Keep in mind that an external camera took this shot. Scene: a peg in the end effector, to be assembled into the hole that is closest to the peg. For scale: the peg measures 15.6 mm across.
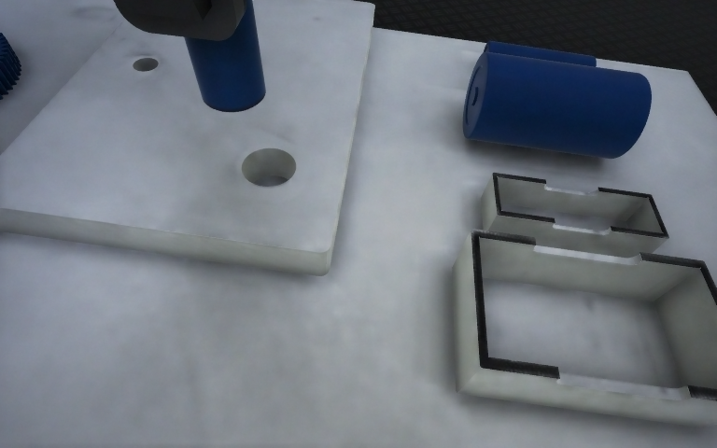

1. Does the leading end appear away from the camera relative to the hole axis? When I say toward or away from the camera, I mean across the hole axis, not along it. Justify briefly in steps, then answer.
Leading end at [234, 93], hole at [269, 166]
Gap along the axis ≈ 32.7 mm
Pushed straight in, it lands at [250, 182]
Its miss has a component of 13.9 px toward the camera
Scale that way ≈ 2.28 px/mm
Offset = 13.9 / 2.28 = 6.1 mm
Answer: no

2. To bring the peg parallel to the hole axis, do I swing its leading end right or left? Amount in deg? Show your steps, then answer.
Leading end at [234, 93]
10 mm back along its center line: [226, 57]
If it were straight, that would be at [228, 57]
The difference has a component of 1.6 px left
At about 4.47 px/mm, that's 1.6 / 4.47 = 0.4 mm
Its rear end leans asin(0.4 / 10) = 2° that way, so its leading end points right
Answer: left, 2°

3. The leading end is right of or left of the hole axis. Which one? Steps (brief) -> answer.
Leading end at [234, 93], hole at [269, 166]
Gap along the axis ≈ 32.7 mm
Pushed straight in, it lands at [250, 182]
Its miss has a component of 20.8 px left
Scale that way ≈ 3.22 px/mm
Offset = 20.8 / 3.22 = 6.5 mm
Answer: left

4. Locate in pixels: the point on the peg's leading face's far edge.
[232, 75]

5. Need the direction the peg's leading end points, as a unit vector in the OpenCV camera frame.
[-0.05, 0.60, 0.80]

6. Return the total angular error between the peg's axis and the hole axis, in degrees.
2°
